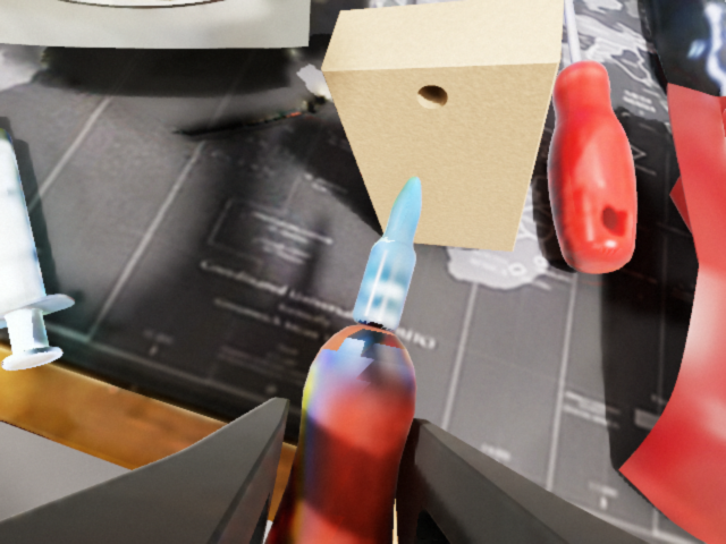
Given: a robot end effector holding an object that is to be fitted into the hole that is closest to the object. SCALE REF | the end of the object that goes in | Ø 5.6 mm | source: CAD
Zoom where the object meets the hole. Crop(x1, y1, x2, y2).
crop(250, 60, 550, 360)
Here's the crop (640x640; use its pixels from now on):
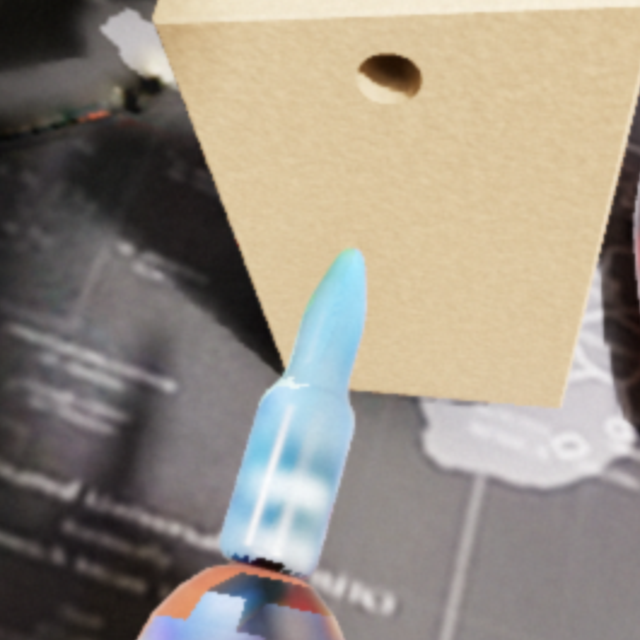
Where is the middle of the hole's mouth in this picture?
[388, 79]
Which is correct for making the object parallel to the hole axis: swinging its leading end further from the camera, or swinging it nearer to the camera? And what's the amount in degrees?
9° further
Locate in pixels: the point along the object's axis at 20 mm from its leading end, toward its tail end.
[304, 465]
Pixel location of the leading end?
[352, 250]
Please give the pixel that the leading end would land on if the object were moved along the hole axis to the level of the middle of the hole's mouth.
[387, 77]
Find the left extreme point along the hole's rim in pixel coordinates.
[355, 74]
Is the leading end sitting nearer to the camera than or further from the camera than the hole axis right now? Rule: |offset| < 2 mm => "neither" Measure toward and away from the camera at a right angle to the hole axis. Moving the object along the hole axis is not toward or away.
neither
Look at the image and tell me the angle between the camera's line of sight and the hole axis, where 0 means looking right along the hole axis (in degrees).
45
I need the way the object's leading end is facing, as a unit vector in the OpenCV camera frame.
[0.23, -0.96, 0.19]
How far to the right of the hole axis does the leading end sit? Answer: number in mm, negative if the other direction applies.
-0.2
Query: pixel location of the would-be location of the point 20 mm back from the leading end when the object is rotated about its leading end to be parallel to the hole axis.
[310, 455]
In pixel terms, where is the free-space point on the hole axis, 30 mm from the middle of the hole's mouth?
[334, 347]
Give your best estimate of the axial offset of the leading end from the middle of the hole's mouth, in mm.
20.3
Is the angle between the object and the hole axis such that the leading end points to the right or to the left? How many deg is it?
1° right
